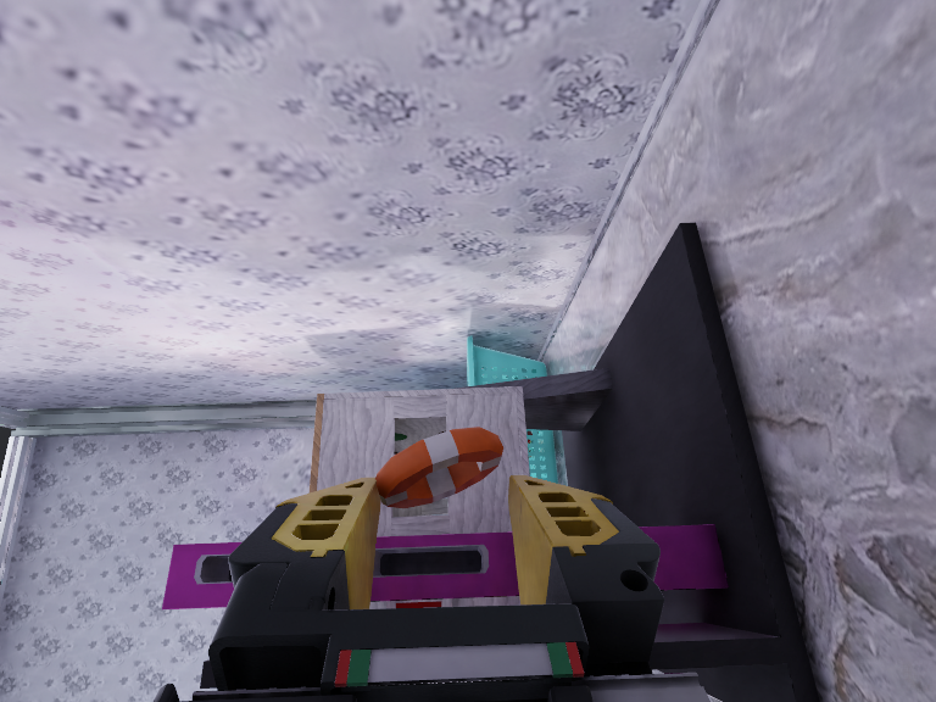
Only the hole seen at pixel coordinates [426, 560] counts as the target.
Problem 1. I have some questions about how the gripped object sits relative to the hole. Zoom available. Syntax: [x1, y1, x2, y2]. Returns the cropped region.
[320, 370, 560, 610]
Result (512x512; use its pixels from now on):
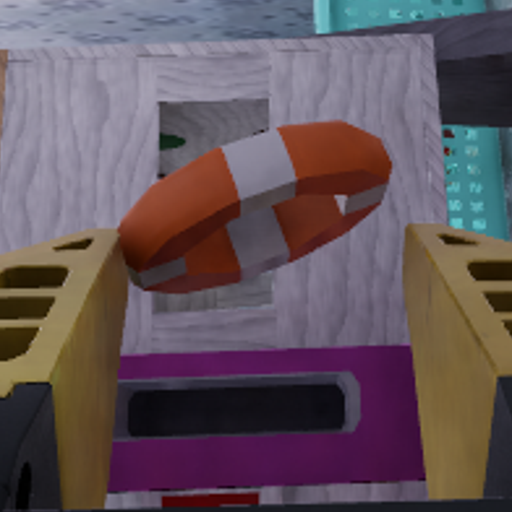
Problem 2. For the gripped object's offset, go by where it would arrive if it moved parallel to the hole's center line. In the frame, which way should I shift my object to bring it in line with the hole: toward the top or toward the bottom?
bottom
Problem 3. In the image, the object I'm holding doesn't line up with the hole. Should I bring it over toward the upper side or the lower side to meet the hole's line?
lower
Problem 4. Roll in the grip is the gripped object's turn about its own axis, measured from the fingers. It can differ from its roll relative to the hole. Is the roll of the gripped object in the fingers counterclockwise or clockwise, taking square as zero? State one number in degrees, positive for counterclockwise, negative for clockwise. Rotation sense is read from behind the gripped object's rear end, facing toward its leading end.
+20
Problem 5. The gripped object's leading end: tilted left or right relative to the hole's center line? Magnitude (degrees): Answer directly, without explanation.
Left, 3 degrees
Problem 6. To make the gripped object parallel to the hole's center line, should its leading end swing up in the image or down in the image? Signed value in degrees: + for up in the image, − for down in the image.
+7
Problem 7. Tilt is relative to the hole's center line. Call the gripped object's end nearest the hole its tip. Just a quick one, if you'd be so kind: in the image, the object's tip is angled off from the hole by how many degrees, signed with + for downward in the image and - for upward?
+7°
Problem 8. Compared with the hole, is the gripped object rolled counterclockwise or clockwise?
Counterclockwise
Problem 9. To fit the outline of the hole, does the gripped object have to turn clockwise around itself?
Yes
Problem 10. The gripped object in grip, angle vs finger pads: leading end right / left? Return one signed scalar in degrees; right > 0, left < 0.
0
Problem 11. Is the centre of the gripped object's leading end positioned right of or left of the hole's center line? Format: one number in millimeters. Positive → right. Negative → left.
+6.5
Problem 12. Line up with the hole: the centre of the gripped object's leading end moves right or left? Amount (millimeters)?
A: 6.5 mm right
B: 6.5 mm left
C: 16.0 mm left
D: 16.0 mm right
B
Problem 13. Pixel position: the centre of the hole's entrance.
[226, 406]
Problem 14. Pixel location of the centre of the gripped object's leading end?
[256, 252]
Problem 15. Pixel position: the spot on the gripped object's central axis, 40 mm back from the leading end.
[258, 174]
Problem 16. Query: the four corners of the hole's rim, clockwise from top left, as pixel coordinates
[106, 383], [346, 373], [348, 429], [104, 438]
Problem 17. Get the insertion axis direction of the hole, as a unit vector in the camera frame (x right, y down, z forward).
[0.01, 0.41, 0.91]
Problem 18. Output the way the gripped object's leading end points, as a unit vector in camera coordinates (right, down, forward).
[-0.05, 0.53, 0.85]
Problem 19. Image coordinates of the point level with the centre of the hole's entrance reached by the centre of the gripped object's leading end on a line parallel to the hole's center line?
[262, 271]
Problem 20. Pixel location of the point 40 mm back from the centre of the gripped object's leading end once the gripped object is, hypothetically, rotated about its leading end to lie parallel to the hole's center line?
[242, 207]
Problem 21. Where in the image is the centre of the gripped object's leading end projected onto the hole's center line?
[216, 399]
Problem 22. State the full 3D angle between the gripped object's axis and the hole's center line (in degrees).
8 degrees
